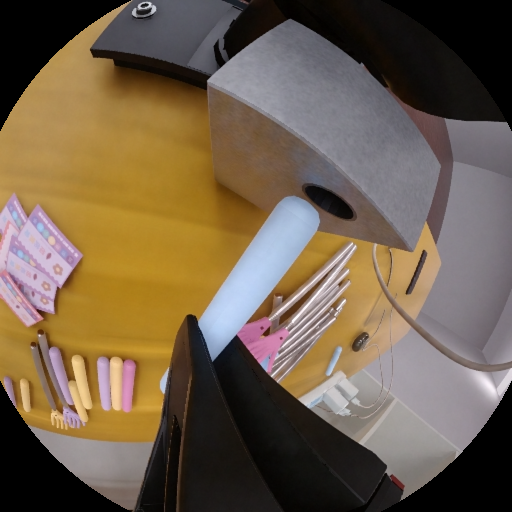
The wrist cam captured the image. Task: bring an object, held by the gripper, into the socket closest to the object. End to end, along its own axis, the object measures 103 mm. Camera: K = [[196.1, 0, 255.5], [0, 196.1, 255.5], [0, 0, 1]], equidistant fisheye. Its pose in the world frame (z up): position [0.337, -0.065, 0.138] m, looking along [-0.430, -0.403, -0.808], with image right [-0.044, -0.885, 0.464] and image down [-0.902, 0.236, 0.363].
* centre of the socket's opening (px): [329, 203]
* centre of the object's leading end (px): [307, 202]
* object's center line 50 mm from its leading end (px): [217, 326]
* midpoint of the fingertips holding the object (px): [195, 342]
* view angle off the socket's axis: 70°
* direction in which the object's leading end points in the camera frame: [0.56, -0.79, -0.24]
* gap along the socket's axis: 4 mm
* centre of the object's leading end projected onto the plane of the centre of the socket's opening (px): [313, 192]
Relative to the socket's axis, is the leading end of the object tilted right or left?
right
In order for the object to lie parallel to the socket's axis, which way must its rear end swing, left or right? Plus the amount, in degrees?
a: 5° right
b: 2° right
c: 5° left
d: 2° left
a
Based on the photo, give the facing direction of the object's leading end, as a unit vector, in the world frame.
[0.79, -0.59, 0.16]
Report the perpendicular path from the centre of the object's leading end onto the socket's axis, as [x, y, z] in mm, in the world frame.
[-3.0, -3.6, 2.9]
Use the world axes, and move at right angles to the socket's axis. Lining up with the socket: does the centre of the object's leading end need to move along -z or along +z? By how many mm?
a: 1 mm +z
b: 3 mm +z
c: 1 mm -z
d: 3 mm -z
b
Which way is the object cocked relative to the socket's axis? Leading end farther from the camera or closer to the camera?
closer
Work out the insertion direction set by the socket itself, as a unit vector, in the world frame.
[0.78, -0.63, 0.00]
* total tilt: 10°
